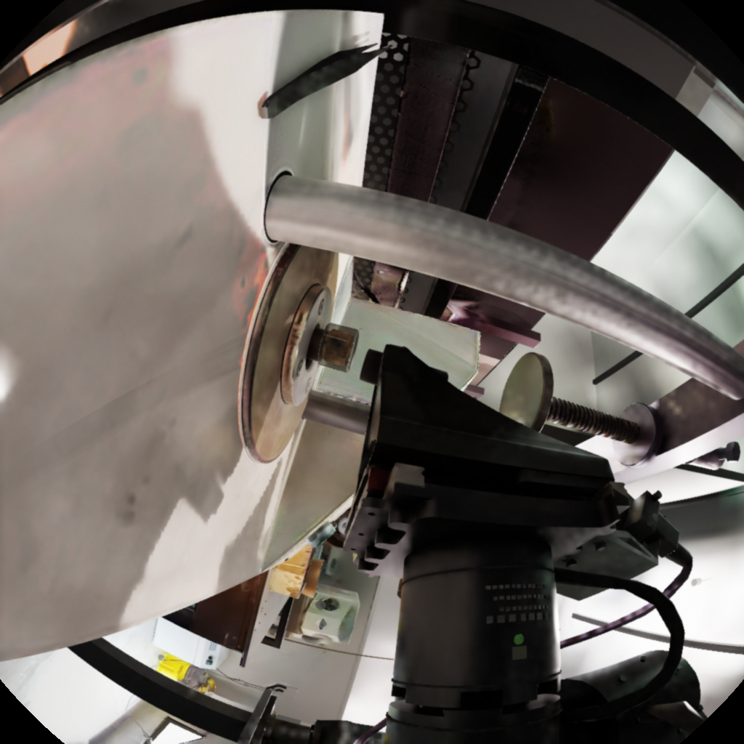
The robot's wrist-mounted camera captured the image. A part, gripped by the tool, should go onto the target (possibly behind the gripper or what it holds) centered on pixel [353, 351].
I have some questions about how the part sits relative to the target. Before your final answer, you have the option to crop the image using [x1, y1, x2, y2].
[290, 300, 400, 410]
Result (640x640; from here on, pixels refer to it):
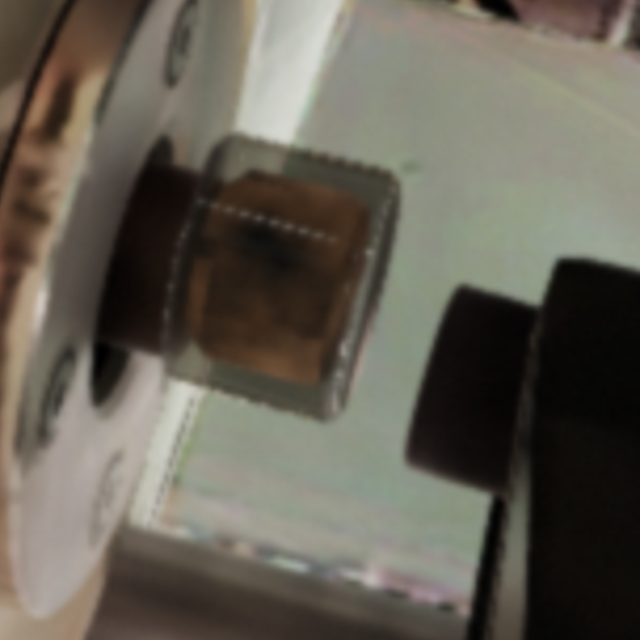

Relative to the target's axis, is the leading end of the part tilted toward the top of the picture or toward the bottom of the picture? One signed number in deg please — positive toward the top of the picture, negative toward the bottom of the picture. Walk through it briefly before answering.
Leading end at x=429, y=375
10 mm back along its center line: x=532, y=406
If it were straight, that would be at x=533, y=402
The difference has a component of 3.6 px toward the bottom of the picture
At about 10.84 px/mm, that's 3.6 / 10.84 = 0.3 mm
Its tail end leans asin(0.3 / 10) = 2° that way, so its leading end points toward the top of the picture
Answer: 2

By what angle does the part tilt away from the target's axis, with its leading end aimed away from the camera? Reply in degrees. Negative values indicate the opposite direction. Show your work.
If it were straight, the part would be seen about 87° from end-on
It's seen about 86° from end-on
Its tail end leans 87 - 86 = 1° nearer to the camera, so its leading end points further from the camera
Answer: 1
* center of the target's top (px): x=371, y=300
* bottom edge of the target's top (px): x=338, y=424
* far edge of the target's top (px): x=380, y=304
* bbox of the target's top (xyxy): [336, 176, 404, 423]
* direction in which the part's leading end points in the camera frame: [-0.96, -0.29, 0.04]
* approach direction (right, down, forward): [-0.97, -0.26, 0.01]
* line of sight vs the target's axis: 85 degrees
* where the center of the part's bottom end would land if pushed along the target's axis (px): x=353, y=355
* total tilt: 2 degrees
